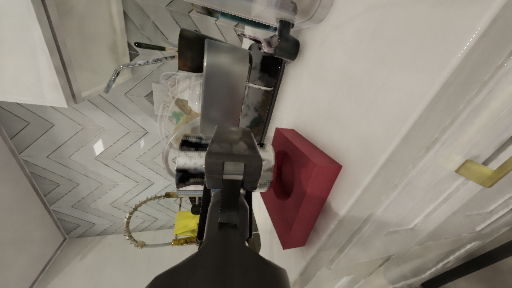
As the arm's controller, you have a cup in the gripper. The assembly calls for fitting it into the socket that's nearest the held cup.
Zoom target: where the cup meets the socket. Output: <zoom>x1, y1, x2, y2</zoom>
<zoom>150, 80, 350, 280</zoom>
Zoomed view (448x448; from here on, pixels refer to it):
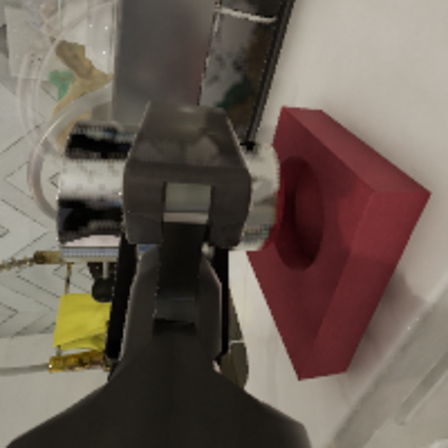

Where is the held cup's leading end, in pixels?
(269, 195)

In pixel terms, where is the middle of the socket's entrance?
(292, 212)

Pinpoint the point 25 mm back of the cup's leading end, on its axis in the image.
(224, 194)

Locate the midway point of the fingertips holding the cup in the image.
(176, 178)

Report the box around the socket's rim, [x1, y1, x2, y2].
[269, 155, 324, 271]

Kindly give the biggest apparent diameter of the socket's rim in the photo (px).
116

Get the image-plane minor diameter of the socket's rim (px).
54

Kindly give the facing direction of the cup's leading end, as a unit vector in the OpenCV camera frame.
[0.98, 0.06, 0.20]

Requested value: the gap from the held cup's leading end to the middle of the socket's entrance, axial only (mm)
15.6

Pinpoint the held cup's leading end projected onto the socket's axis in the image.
(267, 212)

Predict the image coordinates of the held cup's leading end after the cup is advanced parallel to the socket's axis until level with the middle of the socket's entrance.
(295, 196)

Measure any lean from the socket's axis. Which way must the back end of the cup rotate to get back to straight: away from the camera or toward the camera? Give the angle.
Toward the camera, 7°

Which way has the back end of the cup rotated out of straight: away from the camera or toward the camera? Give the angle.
Away from the camera, 7°

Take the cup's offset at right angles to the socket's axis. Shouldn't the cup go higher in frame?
No

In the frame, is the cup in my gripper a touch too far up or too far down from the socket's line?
up

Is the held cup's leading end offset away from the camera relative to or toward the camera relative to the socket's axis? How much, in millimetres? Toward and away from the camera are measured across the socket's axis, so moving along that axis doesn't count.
Hard to tell from this view: probably between 8.0 mm toward and 3.0 mm away. I'd look again from closer, or from another side.
